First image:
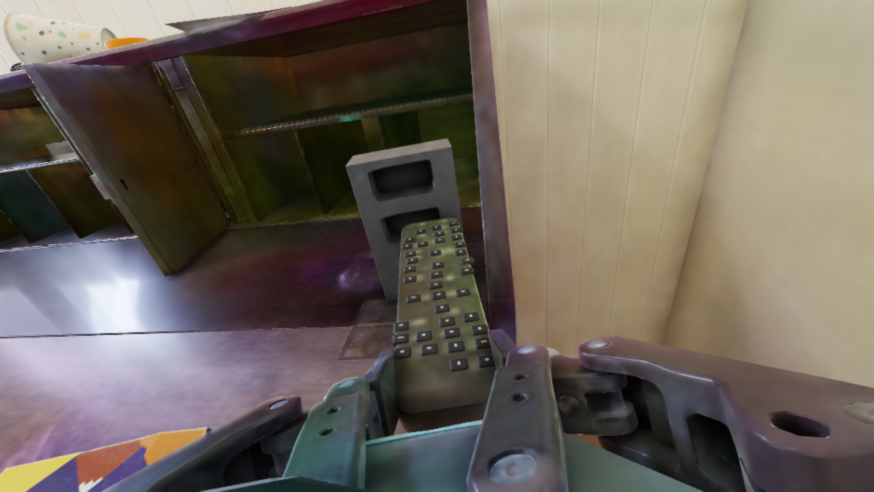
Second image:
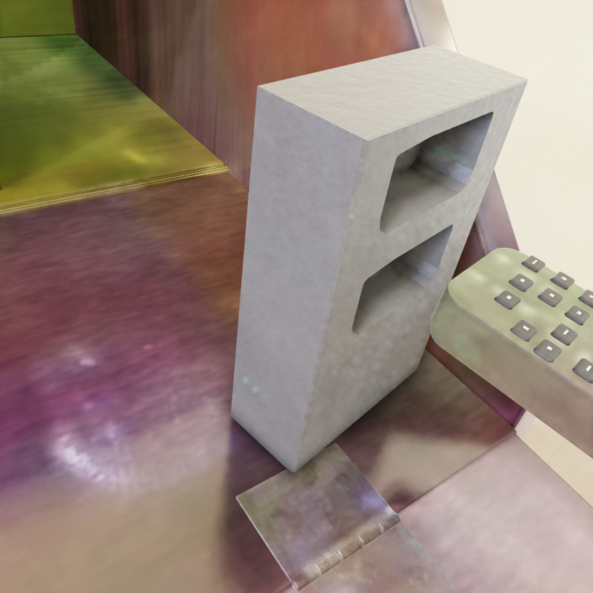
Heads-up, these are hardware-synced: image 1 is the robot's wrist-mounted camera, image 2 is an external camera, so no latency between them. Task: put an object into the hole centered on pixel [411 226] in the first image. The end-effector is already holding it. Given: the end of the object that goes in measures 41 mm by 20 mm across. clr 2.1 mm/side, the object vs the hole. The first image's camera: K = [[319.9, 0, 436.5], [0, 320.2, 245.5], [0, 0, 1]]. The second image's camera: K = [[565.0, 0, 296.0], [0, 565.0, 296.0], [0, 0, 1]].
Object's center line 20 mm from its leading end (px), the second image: [519, 322]
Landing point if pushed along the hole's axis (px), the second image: [428, 264]
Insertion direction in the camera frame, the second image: [-0.71, -0.52, 0.47]
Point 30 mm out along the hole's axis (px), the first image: [411, 244]

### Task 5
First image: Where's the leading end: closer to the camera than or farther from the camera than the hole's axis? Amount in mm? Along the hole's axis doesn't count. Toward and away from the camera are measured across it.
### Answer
1.4 mm closer
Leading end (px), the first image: [431, 230]

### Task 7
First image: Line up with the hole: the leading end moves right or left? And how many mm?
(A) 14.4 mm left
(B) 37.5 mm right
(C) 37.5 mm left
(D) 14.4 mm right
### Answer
A

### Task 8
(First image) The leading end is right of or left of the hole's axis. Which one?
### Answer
Right
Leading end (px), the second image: [462, 284]
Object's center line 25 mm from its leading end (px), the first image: [433, 248]
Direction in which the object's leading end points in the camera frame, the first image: [-0.07, -0.52, 0.85]
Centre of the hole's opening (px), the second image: [403, 280]

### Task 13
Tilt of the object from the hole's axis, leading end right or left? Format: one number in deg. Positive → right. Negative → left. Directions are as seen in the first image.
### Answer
0
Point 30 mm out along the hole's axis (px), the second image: [490, 334]
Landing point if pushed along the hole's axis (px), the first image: [430, 223]

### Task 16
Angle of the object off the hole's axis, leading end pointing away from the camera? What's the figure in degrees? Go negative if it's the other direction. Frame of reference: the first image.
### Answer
-3

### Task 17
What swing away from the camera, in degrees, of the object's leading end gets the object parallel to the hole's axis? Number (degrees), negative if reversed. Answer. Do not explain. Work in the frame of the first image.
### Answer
3

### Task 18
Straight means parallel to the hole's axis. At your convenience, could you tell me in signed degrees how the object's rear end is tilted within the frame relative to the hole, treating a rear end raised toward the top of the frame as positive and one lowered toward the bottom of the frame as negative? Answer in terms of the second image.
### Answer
-3°

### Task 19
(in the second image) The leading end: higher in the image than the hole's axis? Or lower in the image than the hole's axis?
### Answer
Higher

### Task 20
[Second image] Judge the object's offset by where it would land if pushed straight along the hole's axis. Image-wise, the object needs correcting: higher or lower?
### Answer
Lower
